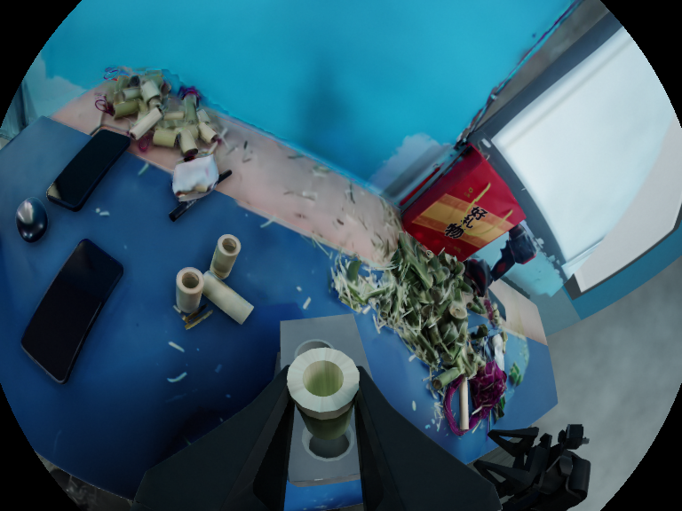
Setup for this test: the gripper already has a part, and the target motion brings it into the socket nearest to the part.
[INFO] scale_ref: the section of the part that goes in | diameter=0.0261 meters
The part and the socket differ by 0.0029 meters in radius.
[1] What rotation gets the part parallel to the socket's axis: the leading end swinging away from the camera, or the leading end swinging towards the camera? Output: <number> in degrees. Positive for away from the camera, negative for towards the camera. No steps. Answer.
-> -5.2

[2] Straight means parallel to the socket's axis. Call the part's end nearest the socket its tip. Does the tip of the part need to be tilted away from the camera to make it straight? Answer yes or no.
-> no

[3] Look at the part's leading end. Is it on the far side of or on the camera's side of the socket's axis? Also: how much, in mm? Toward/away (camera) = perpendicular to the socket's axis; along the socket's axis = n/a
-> far side, 2 mm

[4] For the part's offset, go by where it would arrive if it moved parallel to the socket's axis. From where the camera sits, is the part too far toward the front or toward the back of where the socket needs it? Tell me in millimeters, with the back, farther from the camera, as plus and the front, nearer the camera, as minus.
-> +2 mm
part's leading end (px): (327, 419)
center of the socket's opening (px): (328, 437)
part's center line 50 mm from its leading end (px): (323, 391)
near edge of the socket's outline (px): (330, 458)
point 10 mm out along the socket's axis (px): (327, 433)
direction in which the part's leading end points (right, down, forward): [-0.02, 0.79, 0.62]

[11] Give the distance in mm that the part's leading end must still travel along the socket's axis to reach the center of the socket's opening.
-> Can't tell exactly at this size: about 25 to 45 mm. A closer look would help.
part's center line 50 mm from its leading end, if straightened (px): (323, 381)
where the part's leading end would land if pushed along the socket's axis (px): (328, 434)
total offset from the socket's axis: 2 mm
